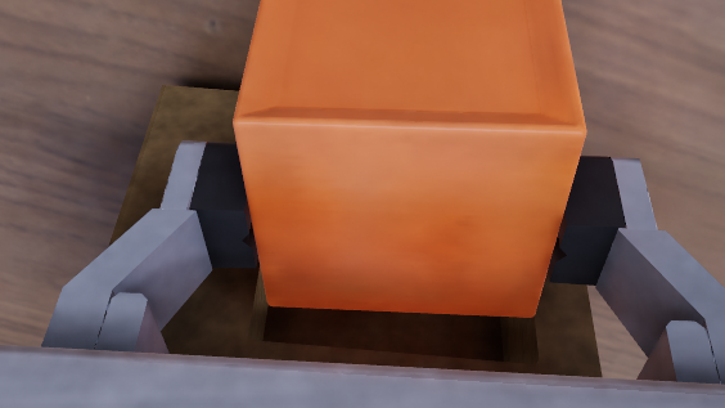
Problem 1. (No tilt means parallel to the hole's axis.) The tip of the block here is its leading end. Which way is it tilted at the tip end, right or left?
right

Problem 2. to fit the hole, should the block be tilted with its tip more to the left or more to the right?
left

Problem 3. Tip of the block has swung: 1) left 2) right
2

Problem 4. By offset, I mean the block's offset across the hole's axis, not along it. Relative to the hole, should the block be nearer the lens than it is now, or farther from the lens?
Nearer

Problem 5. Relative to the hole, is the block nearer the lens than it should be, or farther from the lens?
Farther
